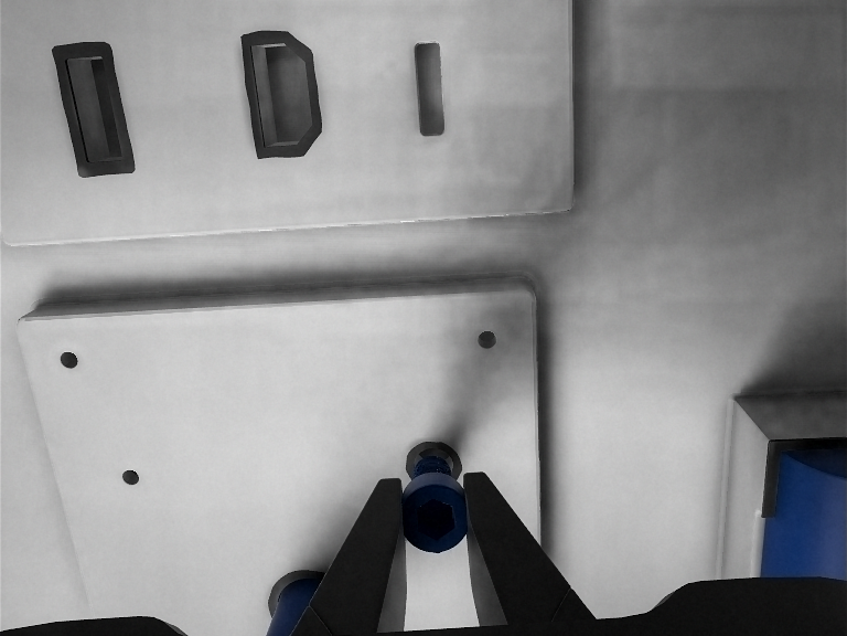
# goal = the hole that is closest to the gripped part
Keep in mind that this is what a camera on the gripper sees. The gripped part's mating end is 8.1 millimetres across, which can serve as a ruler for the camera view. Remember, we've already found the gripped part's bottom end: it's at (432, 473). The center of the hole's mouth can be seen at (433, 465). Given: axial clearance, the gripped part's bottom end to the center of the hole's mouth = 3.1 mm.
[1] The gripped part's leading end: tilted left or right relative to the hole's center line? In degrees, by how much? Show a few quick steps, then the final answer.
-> Leading end at (432, 473)
20 mm back along its center line: (433, 504)
If it were straight, that would be at (428, 528)
The difference has a component of 3.7 px right
At about 5.23 px/mm, that's 3.7 / 5.23 = 0.7 mm
Its rear end leans asin(0.7 / 20) = 2° that way, so its leading end points left
So: Left, 2 degrees
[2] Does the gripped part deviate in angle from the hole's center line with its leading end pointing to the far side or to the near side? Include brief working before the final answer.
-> If it were straight, the gripped part would be seen about 31° from end-on
It's seen about 17° from end-on
Its rear end leans 31 - 17 = 14° to the near side, so its leading end points to the far side
So: Far side
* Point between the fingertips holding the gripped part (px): (428, 495)
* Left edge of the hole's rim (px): (413, 464)
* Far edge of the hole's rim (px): (432, 483)
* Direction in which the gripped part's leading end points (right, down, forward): [0.00, -0.08, 1.00]
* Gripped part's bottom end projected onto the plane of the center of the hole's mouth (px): (432, 466)
